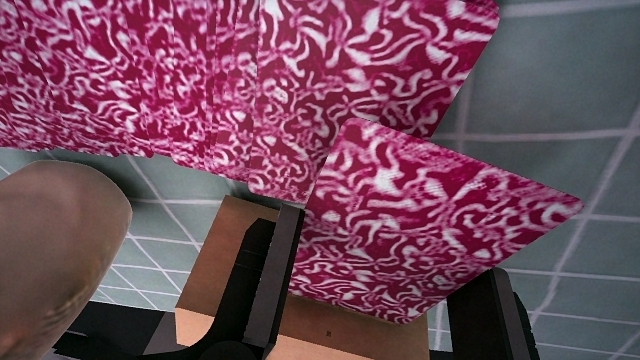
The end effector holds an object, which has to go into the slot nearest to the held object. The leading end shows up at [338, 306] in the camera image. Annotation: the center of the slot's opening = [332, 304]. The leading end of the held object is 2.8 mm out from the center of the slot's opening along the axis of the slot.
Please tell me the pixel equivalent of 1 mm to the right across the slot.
2.4
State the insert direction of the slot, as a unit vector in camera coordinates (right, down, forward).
[-0.29, 0.62, 0.73]
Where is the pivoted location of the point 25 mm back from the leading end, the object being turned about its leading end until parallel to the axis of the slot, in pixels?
[362, 280]
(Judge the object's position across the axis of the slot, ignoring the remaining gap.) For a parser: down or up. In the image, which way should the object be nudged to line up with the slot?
up
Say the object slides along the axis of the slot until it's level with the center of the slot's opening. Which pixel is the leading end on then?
[336, 308]
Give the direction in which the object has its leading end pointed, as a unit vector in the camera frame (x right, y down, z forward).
[-0.29, 0.62, 0.73]
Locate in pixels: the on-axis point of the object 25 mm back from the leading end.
[362, 280]
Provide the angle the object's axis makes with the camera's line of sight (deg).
28
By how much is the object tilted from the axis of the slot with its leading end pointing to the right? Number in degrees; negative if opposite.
0
